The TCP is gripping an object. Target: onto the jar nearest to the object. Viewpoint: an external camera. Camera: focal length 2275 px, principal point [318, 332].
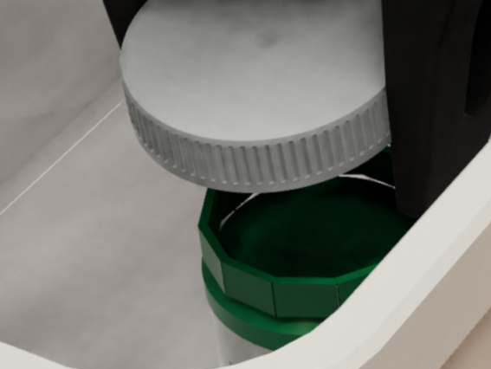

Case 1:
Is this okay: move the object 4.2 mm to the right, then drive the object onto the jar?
Not yet. Tilt the object's rear end 3° to the right and 6° further from the camera, pivoting on its leading end. Then make that move, and push it straight on.
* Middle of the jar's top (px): [318, 207]
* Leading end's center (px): [275, 88]
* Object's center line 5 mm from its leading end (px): [270, 61]
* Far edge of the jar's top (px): [310, 135]
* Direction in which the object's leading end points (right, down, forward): [0.13, 0.67, 0.73]
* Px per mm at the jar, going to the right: 6.9
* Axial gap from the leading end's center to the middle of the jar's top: 21.4 mm
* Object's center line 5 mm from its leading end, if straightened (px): [272, 58]
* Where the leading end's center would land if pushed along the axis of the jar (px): [290, 209]
